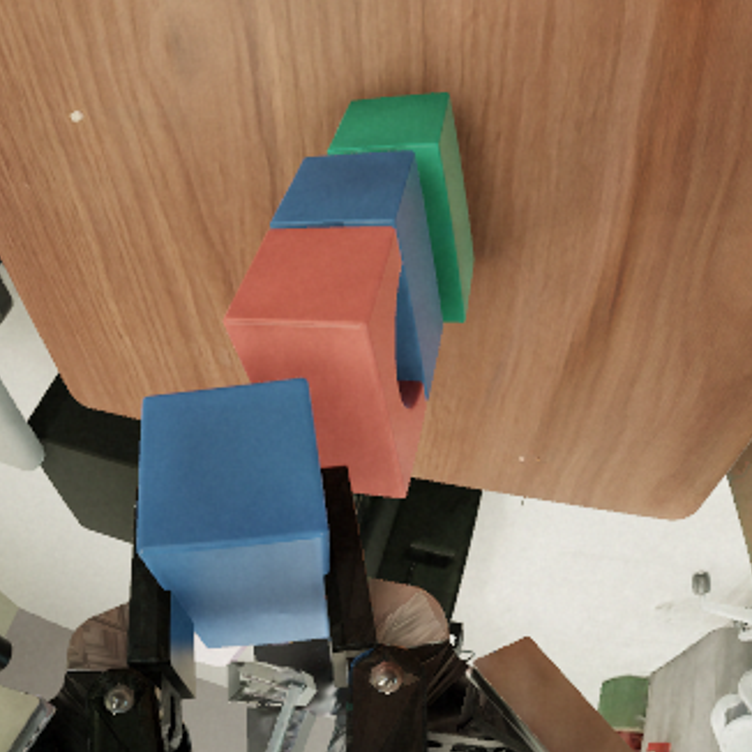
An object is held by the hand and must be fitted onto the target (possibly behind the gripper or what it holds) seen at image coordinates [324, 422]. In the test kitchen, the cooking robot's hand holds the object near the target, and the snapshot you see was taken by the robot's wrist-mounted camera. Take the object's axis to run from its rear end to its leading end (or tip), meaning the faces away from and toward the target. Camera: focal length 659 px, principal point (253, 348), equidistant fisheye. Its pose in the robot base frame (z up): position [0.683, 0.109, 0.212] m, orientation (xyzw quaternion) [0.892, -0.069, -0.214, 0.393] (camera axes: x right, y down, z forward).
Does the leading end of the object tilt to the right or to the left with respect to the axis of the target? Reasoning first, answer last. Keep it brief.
Leading end at (244, 470)
20 mm back along its center line: (251, 560)
If it were straight, that would be at (210, 555)
The difference has a component of 40.1 px to the right
At about 5.23 px/mm, that's 40.1 / 5.23 = 7.7 mm
Its rear end leans asin(7.7 / 20) = 23° that way, so its leading end points to the left
=> left

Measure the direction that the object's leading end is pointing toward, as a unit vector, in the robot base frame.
[-0.38, 0.10, -0.92]

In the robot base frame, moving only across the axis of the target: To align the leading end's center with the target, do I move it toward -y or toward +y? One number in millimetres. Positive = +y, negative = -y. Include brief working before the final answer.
Move to the right ≈ 12.1 mm, along [0.90, -0.44, 0.00]
Move away from the viewer ≈ -3.1 mm, along [-0.44, -0.90, 0.00]
y: 12.1 × -0.44 + -3.1 × -0.9 = -2.5 mm
=> -2.5

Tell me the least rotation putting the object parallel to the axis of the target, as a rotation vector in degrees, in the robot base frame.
[-6, -22, 0]

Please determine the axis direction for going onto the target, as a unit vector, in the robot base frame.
[0.00, 0.00, -1.00]

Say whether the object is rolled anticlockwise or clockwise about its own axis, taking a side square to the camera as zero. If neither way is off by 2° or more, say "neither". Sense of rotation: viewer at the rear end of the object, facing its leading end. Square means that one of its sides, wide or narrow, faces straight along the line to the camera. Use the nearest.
anticlockwise

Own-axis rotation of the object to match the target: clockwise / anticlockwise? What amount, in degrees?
anticlockwise, 11°

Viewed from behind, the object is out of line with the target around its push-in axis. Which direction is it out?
Clockwise

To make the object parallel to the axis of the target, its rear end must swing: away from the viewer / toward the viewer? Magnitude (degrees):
away, 4°
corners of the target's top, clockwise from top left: (217, 319), (366, 324), (407, 501), (295, 487)
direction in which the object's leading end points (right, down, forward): [-0.07, -0.76, 0.65]
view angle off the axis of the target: 57°
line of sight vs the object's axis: 60°
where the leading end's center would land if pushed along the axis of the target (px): (269, 409)
